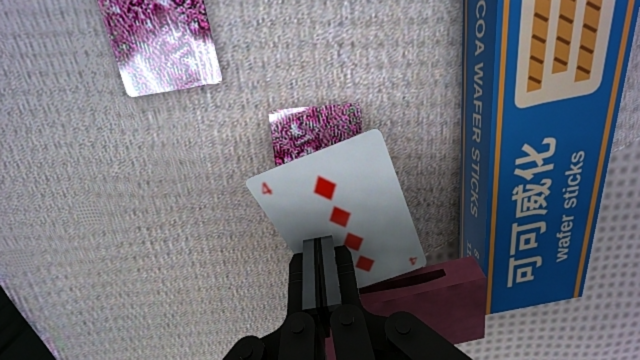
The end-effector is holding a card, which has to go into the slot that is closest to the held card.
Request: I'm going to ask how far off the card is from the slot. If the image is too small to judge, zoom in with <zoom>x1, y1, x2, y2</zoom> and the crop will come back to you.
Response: <zoom>230, 90, 500, 360</zoom>
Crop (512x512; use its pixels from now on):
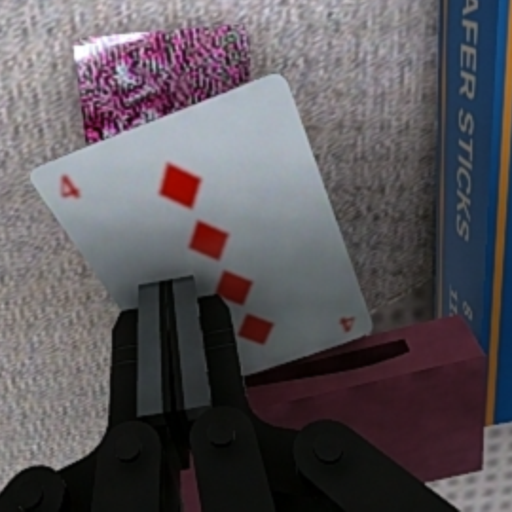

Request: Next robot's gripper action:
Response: Tilt the card's back end 8° to the right, pivoting on its leading end. Shift the card 5.8 mm to the right. Then push it straight in.

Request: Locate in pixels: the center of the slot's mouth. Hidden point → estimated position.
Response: (299, 372)

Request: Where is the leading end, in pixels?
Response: (276, 364)

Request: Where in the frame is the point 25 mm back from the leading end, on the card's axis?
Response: (247, 309)

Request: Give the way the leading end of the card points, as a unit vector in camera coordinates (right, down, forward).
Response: [0.39, 0.73, 0.56]

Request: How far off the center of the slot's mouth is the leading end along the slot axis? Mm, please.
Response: 5.3 mm

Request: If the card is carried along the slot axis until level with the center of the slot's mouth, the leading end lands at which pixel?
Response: (279, 376)
